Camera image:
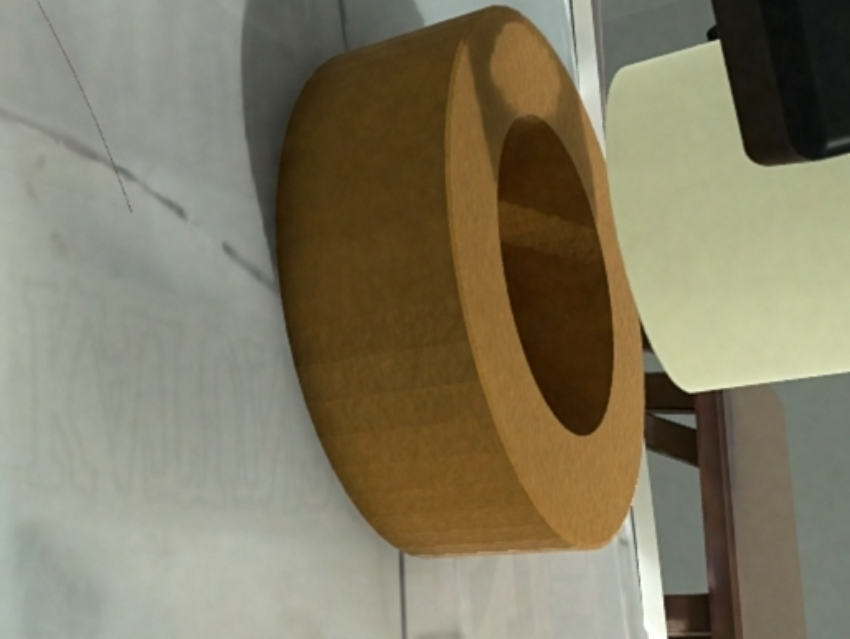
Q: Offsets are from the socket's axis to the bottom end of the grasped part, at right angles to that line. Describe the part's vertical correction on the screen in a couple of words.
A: Move it down
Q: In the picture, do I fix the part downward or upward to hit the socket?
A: Fix it downward in the picture.
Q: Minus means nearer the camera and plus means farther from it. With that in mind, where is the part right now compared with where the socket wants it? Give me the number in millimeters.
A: +5.6 mm
